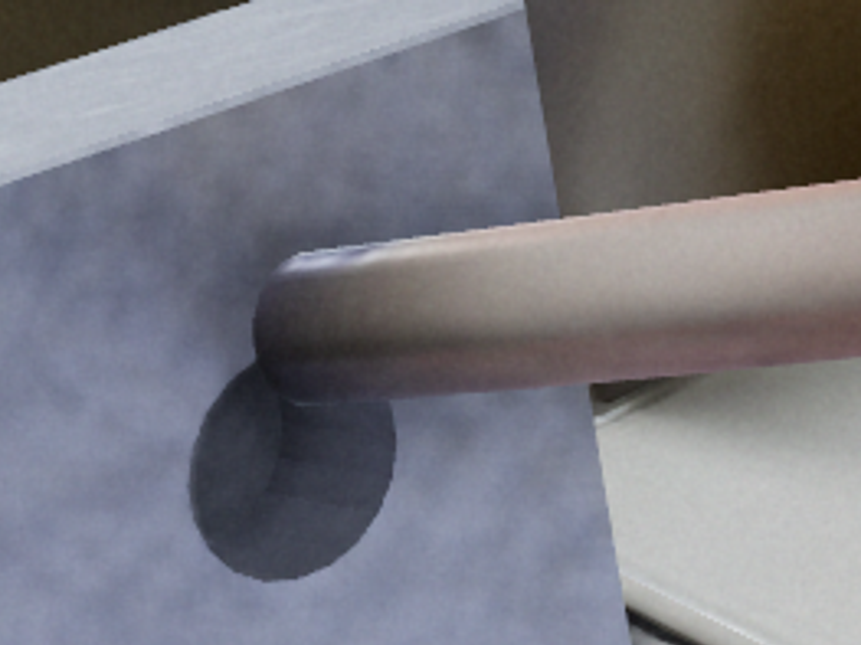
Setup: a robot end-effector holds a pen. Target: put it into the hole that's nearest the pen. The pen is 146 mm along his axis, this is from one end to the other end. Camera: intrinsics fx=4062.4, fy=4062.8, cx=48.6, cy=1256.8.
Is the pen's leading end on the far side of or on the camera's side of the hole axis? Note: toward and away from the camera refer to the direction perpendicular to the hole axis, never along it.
Camera's side

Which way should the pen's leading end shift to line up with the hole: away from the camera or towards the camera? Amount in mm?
Away, 3 mm

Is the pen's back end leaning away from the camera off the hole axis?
Yes

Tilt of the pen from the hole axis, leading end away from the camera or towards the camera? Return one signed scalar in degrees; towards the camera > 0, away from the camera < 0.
10.4

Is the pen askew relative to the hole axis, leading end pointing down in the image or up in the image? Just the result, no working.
Down

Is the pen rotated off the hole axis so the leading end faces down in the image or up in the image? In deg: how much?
Down, 9.9°
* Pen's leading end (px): (308, 330)
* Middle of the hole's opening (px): (293, 463)
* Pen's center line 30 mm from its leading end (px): (717, 284)
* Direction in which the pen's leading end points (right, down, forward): [-0.67, -0.09, 0.74]
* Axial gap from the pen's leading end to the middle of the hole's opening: 3 mm
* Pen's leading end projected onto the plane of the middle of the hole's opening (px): (278, 326)
